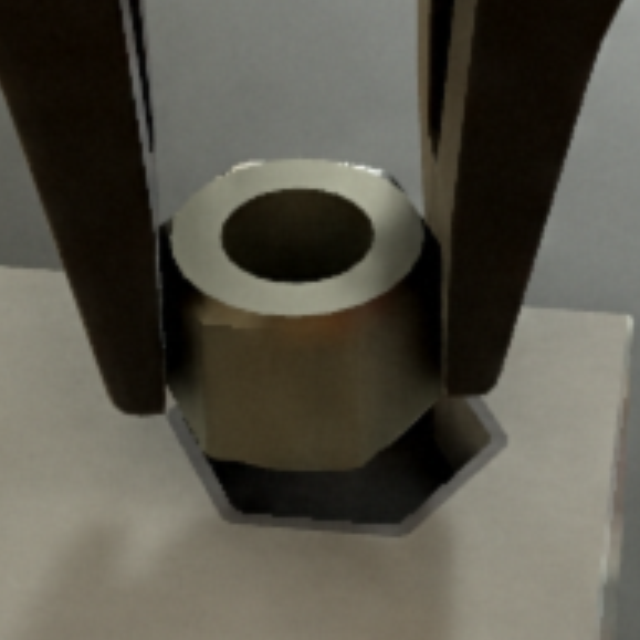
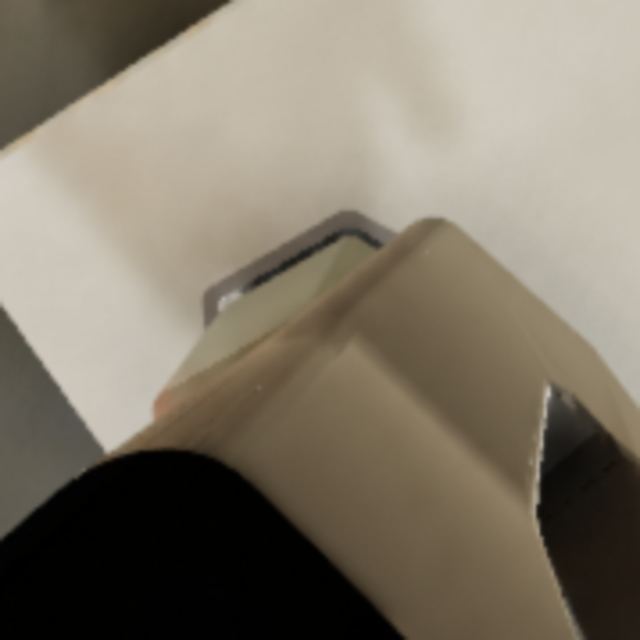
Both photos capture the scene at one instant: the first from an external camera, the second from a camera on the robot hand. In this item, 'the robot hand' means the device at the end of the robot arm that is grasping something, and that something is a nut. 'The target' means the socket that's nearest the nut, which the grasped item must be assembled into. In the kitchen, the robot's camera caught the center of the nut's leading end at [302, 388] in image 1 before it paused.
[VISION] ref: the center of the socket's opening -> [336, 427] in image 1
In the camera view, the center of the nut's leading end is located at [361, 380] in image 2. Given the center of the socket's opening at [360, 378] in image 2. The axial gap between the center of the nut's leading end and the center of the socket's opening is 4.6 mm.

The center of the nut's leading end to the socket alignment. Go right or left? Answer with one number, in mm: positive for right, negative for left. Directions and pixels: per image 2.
-0.1
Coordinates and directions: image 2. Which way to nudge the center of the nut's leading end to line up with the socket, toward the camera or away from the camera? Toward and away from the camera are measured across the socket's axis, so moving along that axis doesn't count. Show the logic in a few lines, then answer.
Image 2: leading end at [361, 380], socket at [360, 378]
Image 1: leading end at [302, 388], socket at [336, 427]
Let g be the gap along the axis, d the offset away from image 2's camera, and s the offset to the right in image 2
s ≈ 0.1 mm
In image 2 it looks 0.1 mm out along the axis: 0.51 g + 0.86 d = 0.1
In image 1 it looks 2.7 mm out along the axis: 0.77 g + 0.32 d + 0.56 s = 2.7
Solving: g = 4.5 mm, d = -2.5 mm
=> away
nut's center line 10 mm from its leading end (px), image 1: [298, 273]
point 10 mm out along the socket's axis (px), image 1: [335, 313]
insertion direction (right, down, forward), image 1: [-0.02, 0.83, 0.56]
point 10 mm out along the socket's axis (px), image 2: [329, 464]
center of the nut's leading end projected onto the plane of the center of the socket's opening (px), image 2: [373, 346]
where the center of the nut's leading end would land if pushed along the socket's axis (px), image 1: [303, 439]
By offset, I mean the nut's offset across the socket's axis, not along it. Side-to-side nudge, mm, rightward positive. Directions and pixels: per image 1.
2.3 mm
